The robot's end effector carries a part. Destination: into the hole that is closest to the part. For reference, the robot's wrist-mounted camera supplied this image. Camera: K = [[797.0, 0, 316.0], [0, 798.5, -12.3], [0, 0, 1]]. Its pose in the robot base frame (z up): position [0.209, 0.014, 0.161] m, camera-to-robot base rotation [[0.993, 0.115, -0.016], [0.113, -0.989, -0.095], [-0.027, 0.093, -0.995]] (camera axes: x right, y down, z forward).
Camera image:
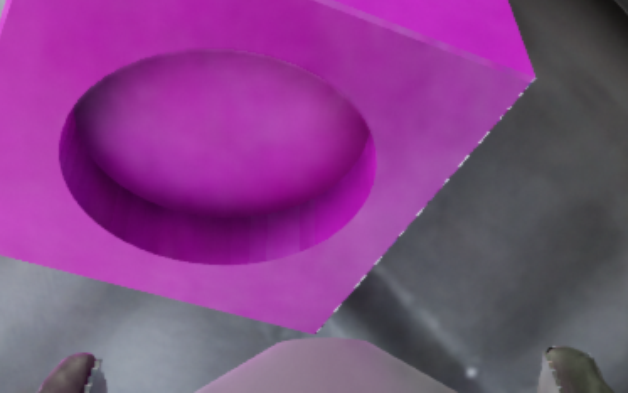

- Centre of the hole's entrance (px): (219, 169)
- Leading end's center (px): (323, 344)
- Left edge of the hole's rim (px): (59, 165)
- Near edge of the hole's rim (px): (217, 48)
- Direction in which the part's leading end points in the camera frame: [-0.01, -0.85, 0.52]
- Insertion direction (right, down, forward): [-0.02, -0.58, 0.81]
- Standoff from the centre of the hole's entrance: 24.7 mm
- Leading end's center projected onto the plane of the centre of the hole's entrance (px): (318, 178)
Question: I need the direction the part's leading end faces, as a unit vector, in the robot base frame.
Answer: [-0.11, 0.79, -0.60]
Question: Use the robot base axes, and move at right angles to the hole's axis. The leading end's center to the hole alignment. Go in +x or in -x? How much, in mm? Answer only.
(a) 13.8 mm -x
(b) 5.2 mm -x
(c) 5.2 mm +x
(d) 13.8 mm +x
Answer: a
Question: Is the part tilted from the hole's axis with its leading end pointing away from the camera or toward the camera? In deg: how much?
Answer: Toward, 22.6°
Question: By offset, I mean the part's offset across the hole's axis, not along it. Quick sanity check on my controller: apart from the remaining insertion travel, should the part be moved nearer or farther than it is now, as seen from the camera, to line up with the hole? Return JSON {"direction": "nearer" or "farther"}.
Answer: {"direction": "nearer"}
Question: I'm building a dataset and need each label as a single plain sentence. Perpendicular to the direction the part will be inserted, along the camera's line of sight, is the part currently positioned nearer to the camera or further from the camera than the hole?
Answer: It is positioned further from the camera.
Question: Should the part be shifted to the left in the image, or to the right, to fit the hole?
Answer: It should be shifted to the left.
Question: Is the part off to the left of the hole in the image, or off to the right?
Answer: It's off to the right.
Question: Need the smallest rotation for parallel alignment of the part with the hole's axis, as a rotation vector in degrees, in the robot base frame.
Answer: [-22, -2, 1]
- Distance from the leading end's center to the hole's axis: 13.9 mm
